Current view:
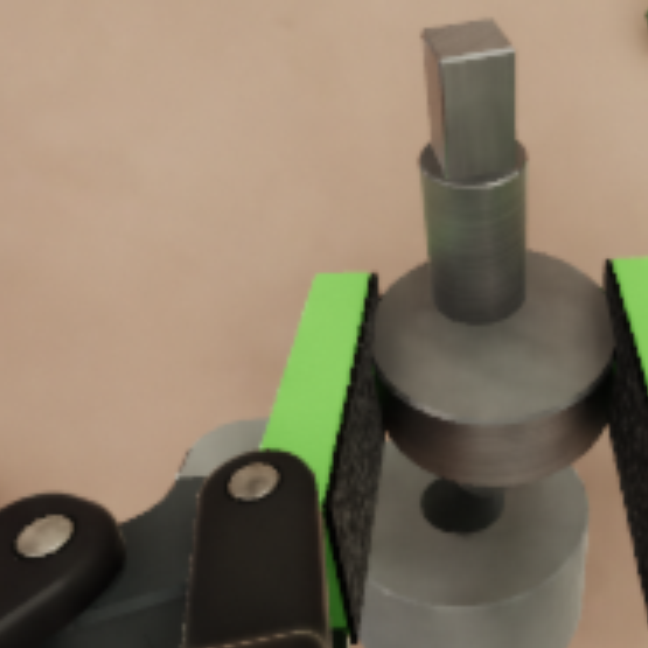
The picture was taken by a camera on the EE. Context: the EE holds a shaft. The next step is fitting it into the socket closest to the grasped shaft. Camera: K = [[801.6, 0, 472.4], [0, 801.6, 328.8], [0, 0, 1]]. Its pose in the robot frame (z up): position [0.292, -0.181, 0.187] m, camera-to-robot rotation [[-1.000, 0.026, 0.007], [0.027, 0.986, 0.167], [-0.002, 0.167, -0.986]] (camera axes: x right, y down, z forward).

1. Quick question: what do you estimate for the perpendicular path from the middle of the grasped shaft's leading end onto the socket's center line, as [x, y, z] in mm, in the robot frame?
[4.8, 0.1, 0.3]
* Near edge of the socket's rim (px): [463, 534]
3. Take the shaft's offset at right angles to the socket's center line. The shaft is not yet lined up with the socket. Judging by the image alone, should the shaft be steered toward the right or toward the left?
Toward the left
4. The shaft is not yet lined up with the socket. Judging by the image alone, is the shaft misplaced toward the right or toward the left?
Toward the right
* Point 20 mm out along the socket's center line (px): [458, 422]
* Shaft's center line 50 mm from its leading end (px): [477, 264]
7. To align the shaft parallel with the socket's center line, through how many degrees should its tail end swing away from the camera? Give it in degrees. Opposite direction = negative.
10
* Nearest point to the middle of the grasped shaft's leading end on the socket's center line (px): [461, 472]
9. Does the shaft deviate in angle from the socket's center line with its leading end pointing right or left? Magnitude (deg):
Right, 1 deg
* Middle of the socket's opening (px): [462, 501]
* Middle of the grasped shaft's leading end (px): [487, 471]
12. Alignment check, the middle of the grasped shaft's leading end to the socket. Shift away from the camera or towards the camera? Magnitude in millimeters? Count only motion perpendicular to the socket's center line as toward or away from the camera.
0 mm
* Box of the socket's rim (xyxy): [420, 471, 504, 534]
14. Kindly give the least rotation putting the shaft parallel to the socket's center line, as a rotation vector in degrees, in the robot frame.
[10, 0, -1]
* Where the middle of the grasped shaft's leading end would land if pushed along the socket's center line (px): [487, 499]
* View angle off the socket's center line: 43 deg
